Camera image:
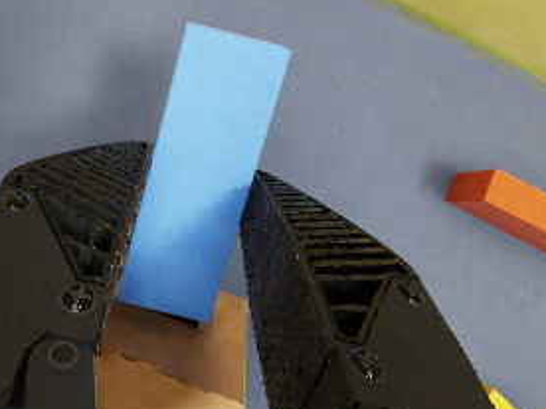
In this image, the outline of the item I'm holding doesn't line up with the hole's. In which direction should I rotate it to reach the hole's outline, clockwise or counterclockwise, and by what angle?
Clockwise, 8°.
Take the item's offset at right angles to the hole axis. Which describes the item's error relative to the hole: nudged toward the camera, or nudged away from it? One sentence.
It's nudged toward the camera.
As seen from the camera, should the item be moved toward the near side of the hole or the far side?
far
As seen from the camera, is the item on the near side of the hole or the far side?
near
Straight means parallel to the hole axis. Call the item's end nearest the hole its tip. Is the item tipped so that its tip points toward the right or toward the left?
Its tip points toward the right.
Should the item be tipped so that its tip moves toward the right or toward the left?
Its tip should move toward the left.
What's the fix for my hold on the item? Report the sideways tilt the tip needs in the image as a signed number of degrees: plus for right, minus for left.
-3°
